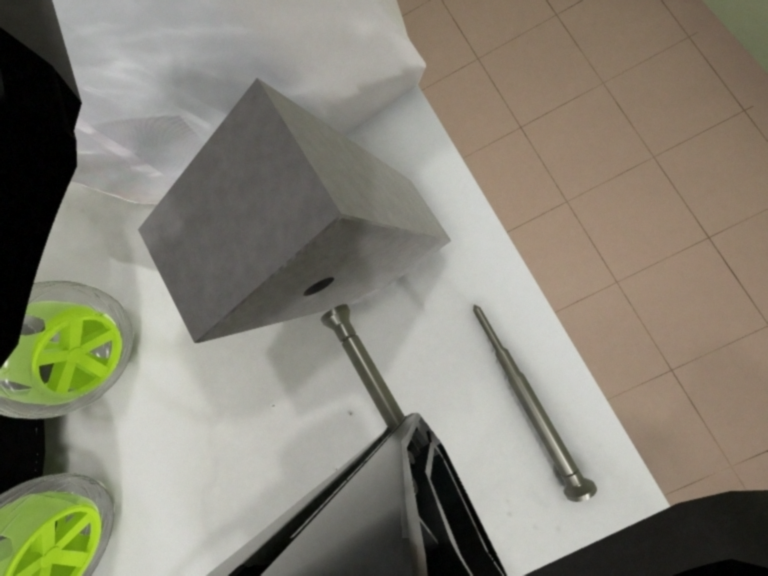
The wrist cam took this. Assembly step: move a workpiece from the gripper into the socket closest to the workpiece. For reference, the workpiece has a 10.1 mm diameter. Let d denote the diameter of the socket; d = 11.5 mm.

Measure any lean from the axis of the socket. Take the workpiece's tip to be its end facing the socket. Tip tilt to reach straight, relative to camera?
8° toward the camera.
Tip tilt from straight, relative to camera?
8° away from the camera.
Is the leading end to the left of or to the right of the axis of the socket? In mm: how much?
0.0 mm
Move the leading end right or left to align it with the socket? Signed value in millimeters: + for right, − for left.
0.0
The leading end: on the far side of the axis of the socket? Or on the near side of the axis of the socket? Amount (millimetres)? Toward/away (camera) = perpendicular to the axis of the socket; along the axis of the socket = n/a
Far side, 0.1 mm
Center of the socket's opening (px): [318, 286]
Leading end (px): [333, 311]
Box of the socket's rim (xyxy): [303, 277, 334, 296]
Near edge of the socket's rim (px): [316, 282]
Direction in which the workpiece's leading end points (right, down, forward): [-0.52, -0.81, 0.28]
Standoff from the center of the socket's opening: 9.7 mm
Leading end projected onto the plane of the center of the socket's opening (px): [319, 286]
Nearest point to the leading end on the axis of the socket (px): [333, 311]
